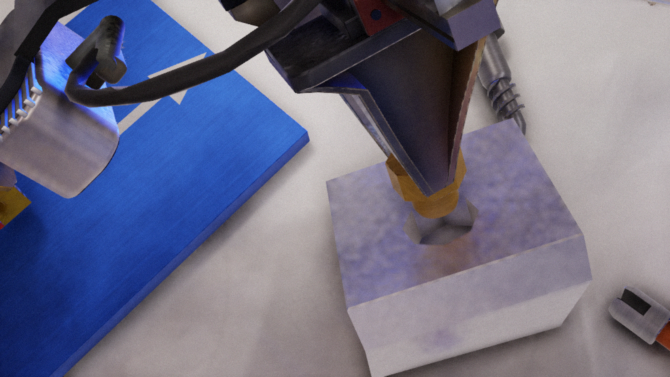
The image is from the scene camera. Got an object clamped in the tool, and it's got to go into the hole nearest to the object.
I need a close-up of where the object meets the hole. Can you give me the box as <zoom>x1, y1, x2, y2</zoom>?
<zoom>370, 140, 510, 280</zoom>
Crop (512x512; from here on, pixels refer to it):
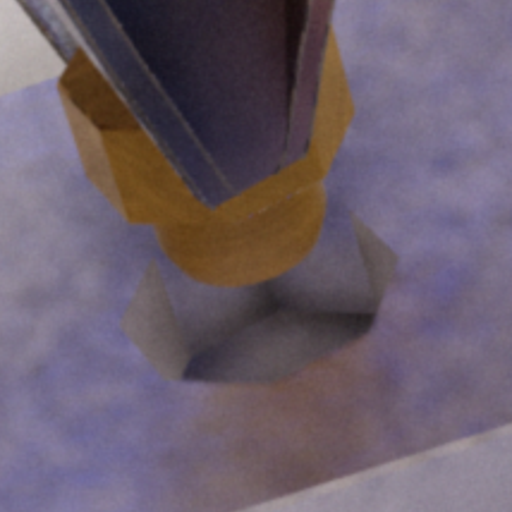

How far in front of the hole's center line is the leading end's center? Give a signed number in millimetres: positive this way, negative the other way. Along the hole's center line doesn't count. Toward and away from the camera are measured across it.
-7.1

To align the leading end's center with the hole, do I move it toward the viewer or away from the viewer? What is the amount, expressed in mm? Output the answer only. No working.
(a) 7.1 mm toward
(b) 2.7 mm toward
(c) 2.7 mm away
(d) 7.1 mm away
a

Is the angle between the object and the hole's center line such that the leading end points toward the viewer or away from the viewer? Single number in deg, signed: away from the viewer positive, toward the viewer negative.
-1

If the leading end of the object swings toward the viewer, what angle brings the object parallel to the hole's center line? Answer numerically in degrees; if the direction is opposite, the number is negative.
-1

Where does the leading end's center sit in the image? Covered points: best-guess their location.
(248, 241)

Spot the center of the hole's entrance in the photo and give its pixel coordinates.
(257, 291)

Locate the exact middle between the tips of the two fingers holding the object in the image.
(198, 114)

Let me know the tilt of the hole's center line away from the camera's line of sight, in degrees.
52°

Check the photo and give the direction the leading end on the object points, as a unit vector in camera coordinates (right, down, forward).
[0.30, 0.79, 0.54]

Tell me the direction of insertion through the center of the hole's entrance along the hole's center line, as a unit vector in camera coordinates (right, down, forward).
[0.32, 0.77, 0.55]

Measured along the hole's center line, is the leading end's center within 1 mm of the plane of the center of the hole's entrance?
Yes

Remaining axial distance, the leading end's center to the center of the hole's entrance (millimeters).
0.4 mm

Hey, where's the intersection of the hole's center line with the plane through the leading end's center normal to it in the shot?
(256, 288)

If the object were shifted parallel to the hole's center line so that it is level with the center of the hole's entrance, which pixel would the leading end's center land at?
(249, 244)
